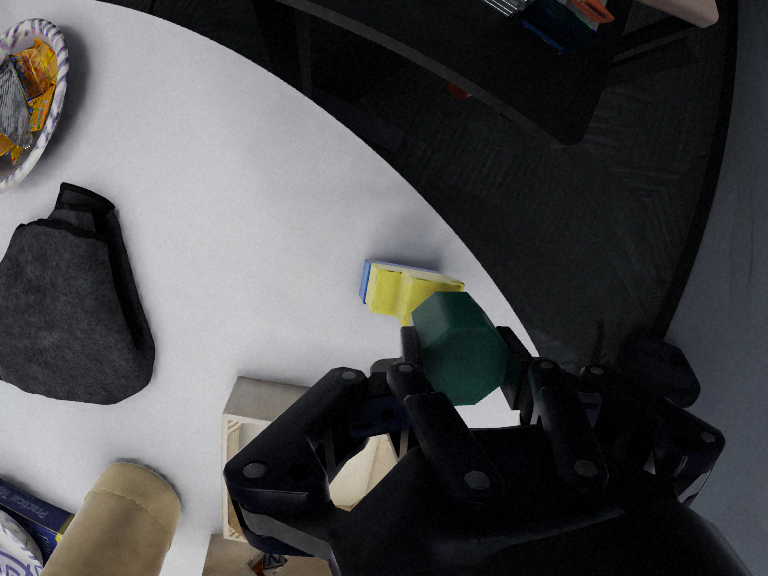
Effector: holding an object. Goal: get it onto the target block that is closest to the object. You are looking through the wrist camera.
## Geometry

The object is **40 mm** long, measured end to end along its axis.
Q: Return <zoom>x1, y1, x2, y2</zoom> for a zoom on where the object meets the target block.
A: <zoom>340, 260, 500, 420</zoom>
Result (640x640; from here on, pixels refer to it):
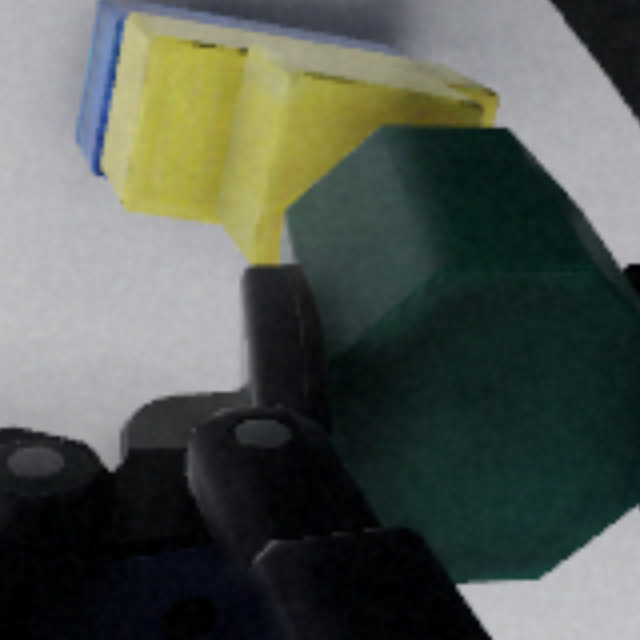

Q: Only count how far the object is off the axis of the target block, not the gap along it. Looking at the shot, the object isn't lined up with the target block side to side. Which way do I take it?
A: Right

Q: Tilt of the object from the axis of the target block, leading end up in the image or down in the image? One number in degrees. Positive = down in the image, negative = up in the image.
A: -8

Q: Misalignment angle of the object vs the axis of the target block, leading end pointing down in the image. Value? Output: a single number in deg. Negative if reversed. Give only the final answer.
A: -8

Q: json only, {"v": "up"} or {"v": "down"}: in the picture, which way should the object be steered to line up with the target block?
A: {"v": "up"}

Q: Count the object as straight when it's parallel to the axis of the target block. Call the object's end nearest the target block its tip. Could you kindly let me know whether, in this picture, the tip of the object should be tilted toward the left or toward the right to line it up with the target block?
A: The tip should be tilted toward the left.

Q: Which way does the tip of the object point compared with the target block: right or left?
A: Right
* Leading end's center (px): (428, 266)
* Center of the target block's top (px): (370, 188)
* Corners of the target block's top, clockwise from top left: (292, 67), (491, 104), (443, 300), (246, 272)
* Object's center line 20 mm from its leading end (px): (458, 342)
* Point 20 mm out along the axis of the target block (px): (415, 226)
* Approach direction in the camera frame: [-0.17, -0.20, 0.96]
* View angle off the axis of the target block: 23 degrees
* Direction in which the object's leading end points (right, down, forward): [-0.02, -0.33, 0.94]
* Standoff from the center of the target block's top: 32.5 mm
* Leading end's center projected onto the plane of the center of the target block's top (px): (353, 199)
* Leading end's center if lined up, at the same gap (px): (448, 253)
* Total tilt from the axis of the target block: 12 degrees
